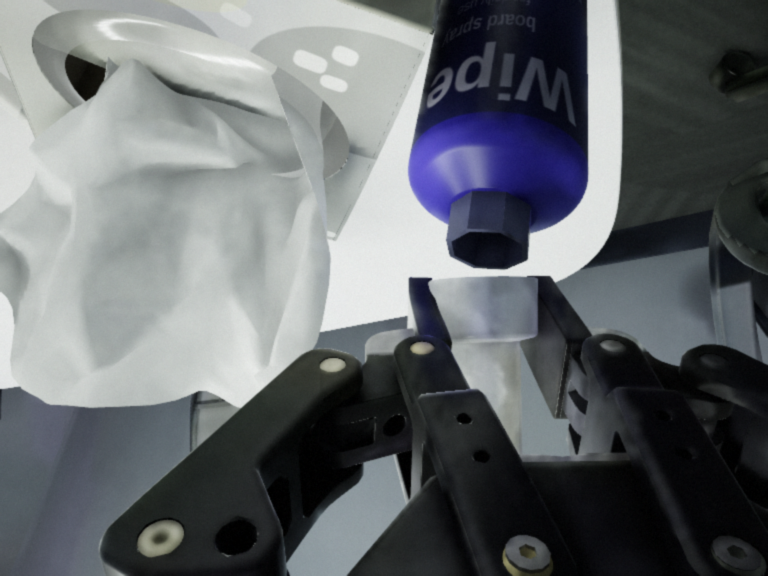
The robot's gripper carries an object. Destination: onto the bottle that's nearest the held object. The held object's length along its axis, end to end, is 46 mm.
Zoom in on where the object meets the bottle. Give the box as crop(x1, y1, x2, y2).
crop(350, 210, 640, 500)
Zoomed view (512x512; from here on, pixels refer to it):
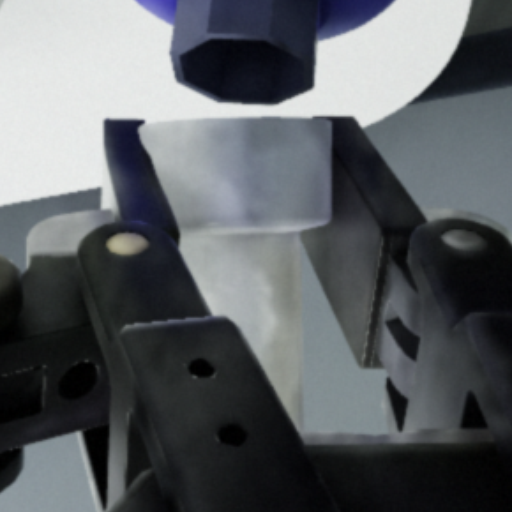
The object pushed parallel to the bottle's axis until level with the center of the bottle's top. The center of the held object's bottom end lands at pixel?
(240, 69)
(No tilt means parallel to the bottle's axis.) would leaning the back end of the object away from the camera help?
no
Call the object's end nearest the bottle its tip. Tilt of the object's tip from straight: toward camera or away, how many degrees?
Toward, 23.0°
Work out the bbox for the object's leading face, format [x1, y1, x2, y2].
[138, 116, 331, 129]
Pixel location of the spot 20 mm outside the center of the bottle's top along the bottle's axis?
(228, 189)
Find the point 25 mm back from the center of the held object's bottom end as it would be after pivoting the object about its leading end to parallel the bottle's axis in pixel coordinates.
(215, 281)
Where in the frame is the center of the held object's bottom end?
(233, 123)
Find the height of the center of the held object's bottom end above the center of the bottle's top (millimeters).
9.4 mm
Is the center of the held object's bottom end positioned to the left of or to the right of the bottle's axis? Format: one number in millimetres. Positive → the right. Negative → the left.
-0.3
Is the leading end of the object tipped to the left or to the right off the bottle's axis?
Left
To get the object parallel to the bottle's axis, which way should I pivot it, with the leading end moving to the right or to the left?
Right
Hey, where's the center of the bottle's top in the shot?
(242, 71)
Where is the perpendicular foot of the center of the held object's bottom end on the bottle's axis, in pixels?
(235, 125)
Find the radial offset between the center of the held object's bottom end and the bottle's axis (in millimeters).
0.6 mm
